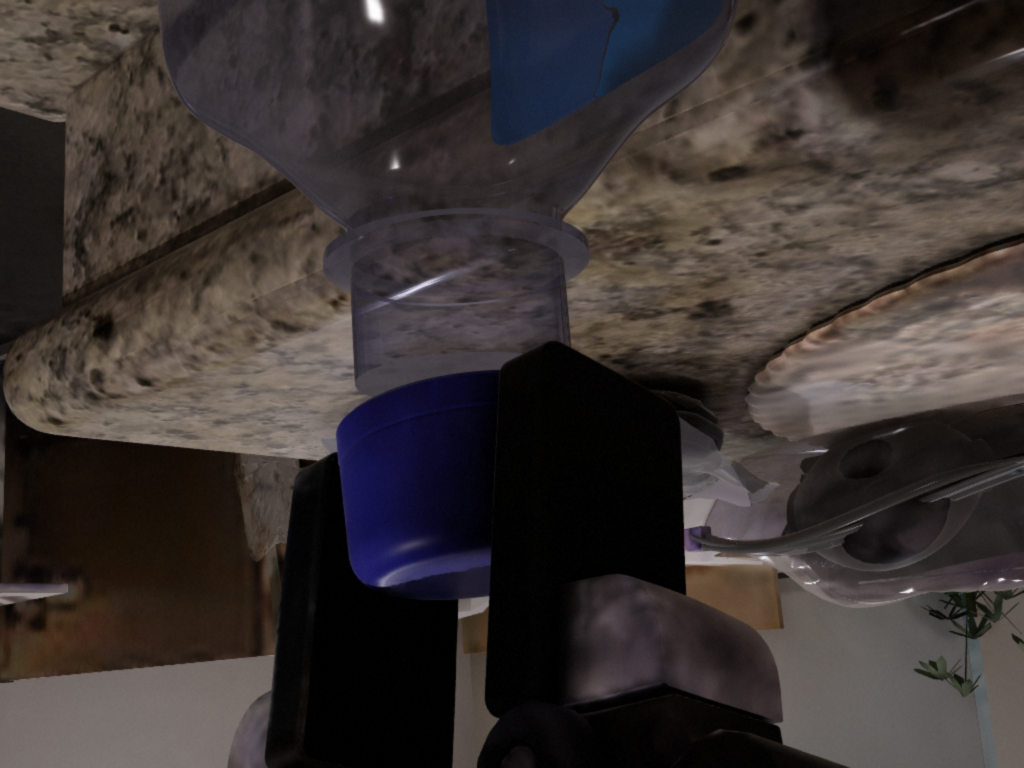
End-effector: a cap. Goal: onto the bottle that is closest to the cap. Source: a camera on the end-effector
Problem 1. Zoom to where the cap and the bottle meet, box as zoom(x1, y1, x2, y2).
zoom(180, 240, 620, 680)
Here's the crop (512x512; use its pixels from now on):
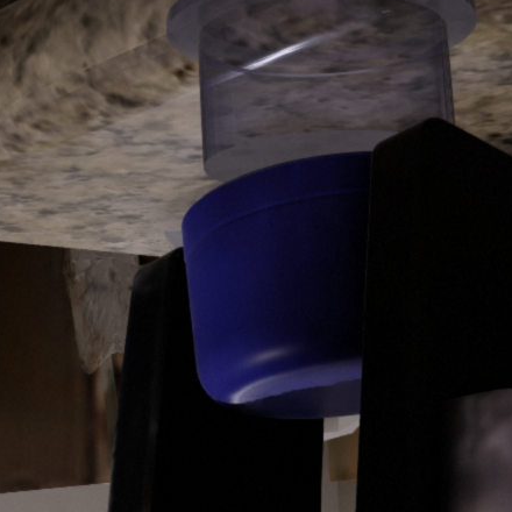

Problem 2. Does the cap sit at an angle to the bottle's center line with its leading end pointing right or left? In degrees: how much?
Left, 4 deg

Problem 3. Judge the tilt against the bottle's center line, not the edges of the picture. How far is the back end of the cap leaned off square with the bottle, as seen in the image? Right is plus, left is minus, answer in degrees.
4°

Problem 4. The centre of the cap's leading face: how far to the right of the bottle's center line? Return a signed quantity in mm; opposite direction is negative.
0

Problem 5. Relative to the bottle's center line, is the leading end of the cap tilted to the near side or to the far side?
Far side

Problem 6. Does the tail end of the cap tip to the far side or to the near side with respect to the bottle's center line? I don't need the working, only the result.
Near side

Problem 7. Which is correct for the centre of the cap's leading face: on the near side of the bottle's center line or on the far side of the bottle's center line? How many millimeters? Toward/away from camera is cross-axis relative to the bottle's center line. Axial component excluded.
0 mm

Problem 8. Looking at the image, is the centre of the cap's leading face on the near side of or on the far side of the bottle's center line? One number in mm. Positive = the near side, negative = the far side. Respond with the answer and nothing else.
0

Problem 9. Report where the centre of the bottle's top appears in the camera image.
(331, 163)

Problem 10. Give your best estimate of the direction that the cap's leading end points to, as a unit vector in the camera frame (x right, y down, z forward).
[-0.13, -0.92, 0.37]

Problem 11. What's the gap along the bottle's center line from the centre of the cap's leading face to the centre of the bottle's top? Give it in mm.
5 mm

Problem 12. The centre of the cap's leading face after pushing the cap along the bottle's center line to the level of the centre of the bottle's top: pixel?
(333, 162)
